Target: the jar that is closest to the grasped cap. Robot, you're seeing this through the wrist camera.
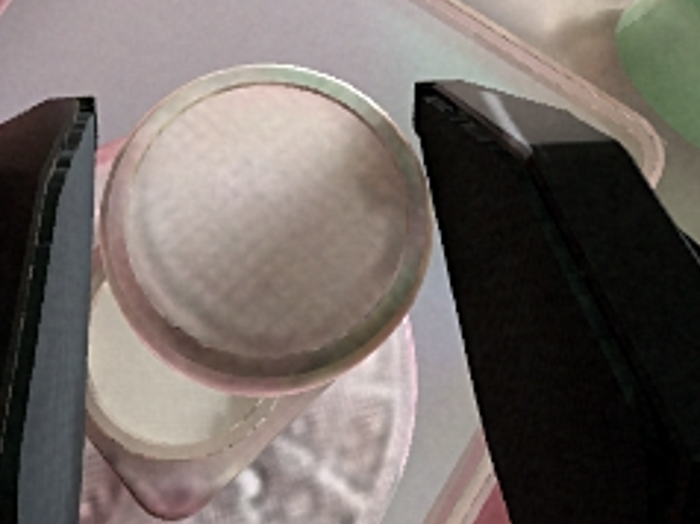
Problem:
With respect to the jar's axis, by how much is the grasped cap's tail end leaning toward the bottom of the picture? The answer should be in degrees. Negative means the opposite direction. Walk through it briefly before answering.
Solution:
Leading end at (264, 230)
10 mm back along its center line: (270, 199)
If it were straight, that would be at (266, 221)
The difference has a component of 21.5 px toward the top of the picture
At about 11.66 px/mm, that's 21.5 / 11.66 = 1.8 mm
Its tail end leans asin(1.8 / 10) = 10° that way, so its leading end points toward the bottom of the picture
Final answer: -10
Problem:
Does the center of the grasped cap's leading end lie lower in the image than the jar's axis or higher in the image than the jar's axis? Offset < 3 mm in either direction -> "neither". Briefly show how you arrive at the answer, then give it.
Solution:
Leading end at (264, 230), jar at (181, 337)
Gap along the axis ≈ 23.4 mm
Pushed straight on, it lands at (261, 246)
Its miss has a component of 91.2 px toward the top of the picture
Scale that way ≈ 9.2 px/mm
Offset = 91.2 / 9.2 = 9.9 mm
Final answer: higher
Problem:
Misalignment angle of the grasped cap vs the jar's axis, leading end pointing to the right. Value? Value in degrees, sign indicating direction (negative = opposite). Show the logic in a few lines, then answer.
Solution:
Leading end at (264, 230)
10 mm back along its center line: (270, 199)
If it were straight, that would be at (266, 221)
The difference has a component of 4.9 px to the right
At about 11.2 px/mm, that's 4.9 / 11.2 = 0.4 mm
Its tail end leans asin(0.4 / 10) = 2° that way, so its leading end points to the left
Final answer: -2
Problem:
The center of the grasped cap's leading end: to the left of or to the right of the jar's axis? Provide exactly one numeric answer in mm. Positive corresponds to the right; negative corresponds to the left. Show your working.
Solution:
Leading end at (264, 230), jar at (181, 337)
Gap along the axis ≈ 23.4 mm
Pushed straight on, it lands at (261, 246)
Its miss has a component of 79.8 px to the right
Scale that way ≈ 8.59 px/mm
Offset = 79.8 / 8.59 = 9.3 mm
Final answer: 9.3
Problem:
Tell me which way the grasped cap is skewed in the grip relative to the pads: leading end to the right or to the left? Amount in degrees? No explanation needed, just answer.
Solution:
0 degrees
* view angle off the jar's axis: 3 degrees
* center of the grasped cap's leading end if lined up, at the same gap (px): (167, 340)
